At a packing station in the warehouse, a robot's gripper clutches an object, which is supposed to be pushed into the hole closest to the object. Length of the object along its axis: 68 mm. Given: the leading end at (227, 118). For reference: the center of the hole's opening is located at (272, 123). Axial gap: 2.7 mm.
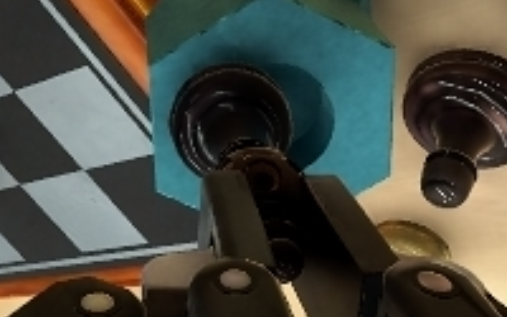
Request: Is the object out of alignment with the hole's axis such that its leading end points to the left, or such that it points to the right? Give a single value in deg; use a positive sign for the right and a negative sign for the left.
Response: -1.7

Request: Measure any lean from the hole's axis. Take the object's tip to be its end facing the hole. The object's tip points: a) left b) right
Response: a

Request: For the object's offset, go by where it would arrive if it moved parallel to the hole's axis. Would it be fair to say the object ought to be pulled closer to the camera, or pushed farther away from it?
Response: pushed

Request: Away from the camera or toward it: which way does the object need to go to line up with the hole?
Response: away

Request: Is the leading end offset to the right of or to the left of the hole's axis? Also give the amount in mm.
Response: Left, 9.5 mm

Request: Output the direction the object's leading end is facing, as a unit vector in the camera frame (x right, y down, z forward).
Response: [-0.01, -0.36, 0.93]

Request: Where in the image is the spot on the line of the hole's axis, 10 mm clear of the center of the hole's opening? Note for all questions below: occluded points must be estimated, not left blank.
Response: (278, 140)

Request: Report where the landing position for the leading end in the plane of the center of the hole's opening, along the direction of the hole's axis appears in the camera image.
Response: (226, 114)

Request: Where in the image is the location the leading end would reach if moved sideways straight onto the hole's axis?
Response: (274, 127)
